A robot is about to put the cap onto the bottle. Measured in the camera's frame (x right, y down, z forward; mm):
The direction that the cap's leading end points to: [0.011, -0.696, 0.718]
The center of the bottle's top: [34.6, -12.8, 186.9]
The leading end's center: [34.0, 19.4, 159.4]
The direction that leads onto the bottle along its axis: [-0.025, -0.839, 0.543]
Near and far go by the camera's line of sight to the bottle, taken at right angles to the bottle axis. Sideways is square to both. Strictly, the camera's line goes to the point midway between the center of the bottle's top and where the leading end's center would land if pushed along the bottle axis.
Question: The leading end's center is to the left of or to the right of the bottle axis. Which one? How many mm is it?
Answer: Left, 0.3 mm
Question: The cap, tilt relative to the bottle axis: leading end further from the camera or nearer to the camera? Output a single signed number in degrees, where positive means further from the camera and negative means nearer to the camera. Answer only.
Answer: 13
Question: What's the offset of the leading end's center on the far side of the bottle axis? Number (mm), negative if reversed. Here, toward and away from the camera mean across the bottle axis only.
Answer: -5.9
